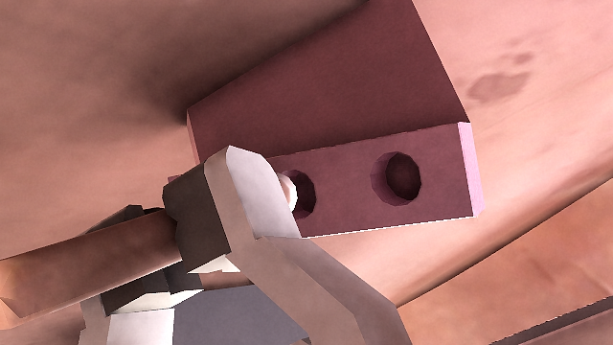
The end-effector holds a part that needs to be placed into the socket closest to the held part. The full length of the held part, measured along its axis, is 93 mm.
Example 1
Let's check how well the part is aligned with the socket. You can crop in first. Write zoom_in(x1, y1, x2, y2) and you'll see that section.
zoom_in(250, 140, 370, 260)
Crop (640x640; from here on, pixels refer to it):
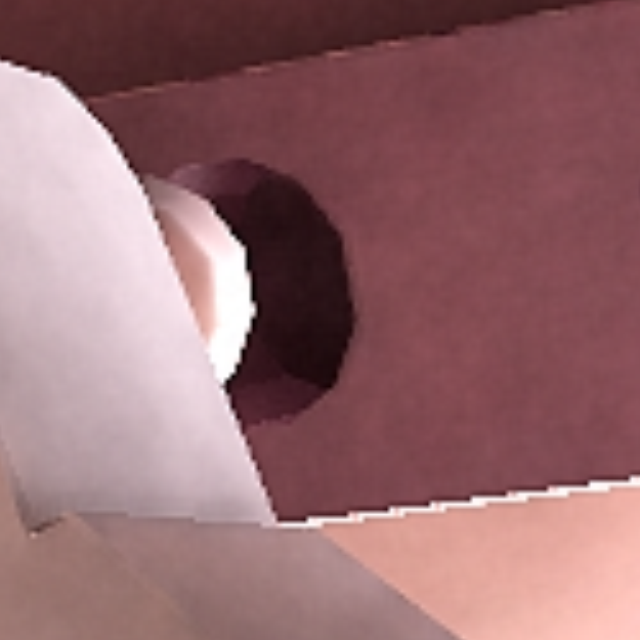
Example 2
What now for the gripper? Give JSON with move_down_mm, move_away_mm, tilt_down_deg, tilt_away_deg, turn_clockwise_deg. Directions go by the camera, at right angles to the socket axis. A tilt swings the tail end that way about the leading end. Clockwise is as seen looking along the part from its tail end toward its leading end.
{"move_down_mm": 0.9, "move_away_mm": 0.3, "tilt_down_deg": 0, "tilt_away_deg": 3, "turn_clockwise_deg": 0}
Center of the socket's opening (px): (235, 295)
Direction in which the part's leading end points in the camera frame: [0.34, -0.04, 0.94]
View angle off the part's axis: 23°
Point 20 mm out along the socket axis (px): (60, 335)
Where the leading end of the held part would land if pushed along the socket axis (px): (236, 277)
